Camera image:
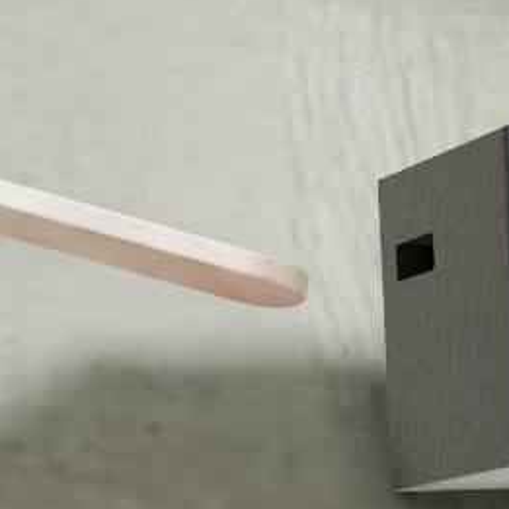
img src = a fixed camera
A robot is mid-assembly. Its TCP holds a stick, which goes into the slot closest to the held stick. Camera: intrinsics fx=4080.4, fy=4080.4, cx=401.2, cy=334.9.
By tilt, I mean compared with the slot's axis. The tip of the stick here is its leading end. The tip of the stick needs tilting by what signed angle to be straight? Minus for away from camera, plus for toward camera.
+3°
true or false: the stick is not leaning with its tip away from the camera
false
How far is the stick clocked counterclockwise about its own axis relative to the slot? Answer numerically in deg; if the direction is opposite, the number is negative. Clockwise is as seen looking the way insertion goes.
+5
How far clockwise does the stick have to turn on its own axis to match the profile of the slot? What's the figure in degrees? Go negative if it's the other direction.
+5
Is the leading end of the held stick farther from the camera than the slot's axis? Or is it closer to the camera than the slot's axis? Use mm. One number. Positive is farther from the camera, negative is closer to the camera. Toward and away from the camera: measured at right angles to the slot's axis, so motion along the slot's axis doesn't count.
-0.3
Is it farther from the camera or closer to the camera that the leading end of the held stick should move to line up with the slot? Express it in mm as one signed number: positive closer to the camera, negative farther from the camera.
-0.3
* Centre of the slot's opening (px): (414,257)
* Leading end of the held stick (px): (302,293)
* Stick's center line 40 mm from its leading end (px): (40,219)
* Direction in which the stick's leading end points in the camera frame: [0.89, 0.25, 0.38]
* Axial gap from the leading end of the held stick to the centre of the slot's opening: 16.9 mm
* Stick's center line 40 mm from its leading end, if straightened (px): (26,296)
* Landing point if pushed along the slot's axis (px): (415,292)
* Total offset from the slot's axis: 5.0 mm
